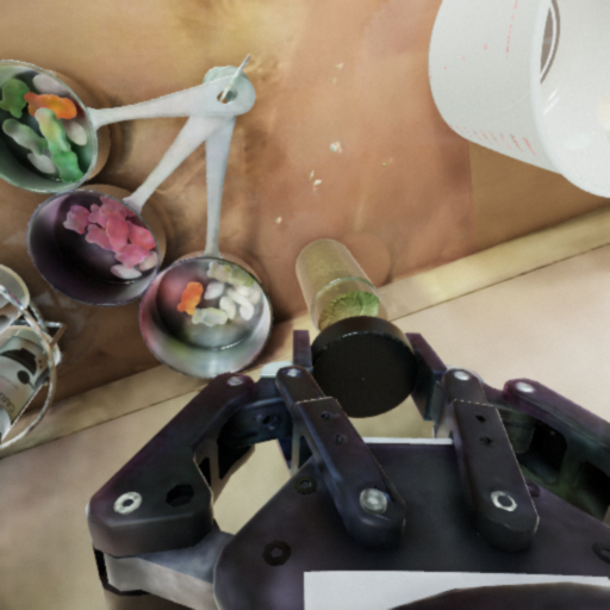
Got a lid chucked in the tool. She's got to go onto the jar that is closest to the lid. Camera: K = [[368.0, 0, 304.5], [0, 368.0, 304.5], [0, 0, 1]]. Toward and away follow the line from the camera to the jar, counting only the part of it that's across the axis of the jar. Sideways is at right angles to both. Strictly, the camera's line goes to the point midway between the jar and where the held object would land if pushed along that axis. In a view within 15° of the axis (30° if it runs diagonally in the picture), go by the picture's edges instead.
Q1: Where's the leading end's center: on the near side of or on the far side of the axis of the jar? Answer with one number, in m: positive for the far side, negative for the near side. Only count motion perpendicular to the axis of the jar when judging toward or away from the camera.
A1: -0.013

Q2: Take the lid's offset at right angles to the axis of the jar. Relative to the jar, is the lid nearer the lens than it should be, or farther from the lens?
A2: Nearer

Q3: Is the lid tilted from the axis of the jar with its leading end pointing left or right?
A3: right

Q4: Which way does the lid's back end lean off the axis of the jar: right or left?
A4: left

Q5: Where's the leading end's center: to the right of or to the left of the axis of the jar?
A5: left

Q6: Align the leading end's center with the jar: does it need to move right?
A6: yes

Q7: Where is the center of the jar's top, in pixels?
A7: (347, 312)

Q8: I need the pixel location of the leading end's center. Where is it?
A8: (358, 360)

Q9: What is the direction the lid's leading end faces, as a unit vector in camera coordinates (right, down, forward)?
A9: [-0.02, -0.48, 0.88]

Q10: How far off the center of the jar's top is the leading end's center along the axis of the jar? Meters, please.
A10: 0.059 m

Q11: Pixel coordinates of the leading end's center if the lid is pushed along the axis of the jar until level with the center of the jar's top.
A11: (330, 299)

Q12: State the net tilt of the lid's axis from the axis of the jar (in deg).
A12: 7 degrees
